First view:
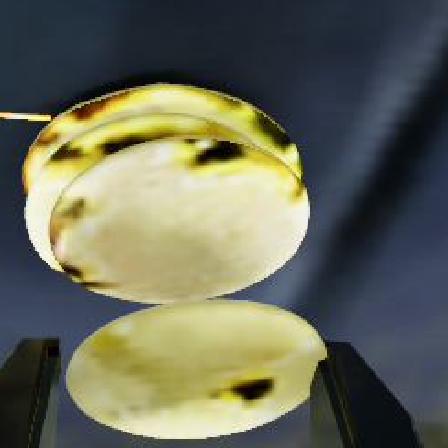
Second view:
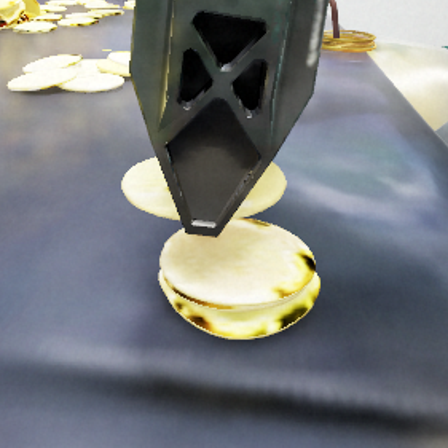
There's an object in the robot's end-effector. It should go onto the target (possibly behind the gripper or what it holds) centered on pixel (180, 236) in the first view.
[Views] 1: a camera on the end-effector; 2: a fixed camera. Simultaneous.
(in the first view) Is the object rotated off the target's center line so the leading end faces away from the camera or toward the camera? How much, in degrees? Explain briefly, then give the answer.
If it were straight, the object would be seen about 60° from end-on
It's seen about 60° from end-on
Its back end leans 60 - 60 = 0°
Final answer: 0°
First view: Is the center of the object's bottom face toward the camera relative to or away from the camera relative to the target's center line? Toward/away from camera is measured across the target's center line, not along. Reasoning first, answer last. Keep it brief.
The first view: leading end at [196, 361], target at [180, 236]
The second view: leading end at [204, 189], target at [239, 250]
Let g be the gap along the axis, d the offset away from the first view's camera, and s the offset to the right in the first view
s ≈ 0.3 mm
In the first view it looks 16.1 mm out along the axis: 0.79 g + 0.61 d = 16.1
In the second view it looks -7.2 mm across the axis (right is positive): -0.99 d + 0.16 s = -7.2
Solving: g = 14.7 mm, d = 7.3 mm
Final answer: away
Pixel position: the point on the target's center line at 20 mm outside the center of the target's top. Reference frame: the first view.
[195, 369]
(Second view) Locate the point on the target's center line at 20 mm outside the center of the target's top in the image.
[240, 163]
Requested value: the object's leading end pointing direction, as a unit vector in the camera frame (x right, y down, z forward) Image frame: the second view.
[-0.01, 0.94, 0.33]
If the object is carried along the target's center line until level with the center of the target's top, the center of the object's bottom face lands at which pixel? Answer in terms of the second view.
[205, 252]
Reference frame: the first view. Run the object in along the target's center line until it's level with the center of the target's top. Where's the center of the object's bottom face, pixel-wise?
[185, 268]
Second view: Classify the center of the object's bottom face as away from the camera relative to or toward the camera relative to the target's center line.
toward
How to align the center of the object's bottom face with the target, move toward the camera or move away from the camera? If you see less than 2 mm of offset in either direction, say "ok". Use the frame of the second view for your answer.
ok
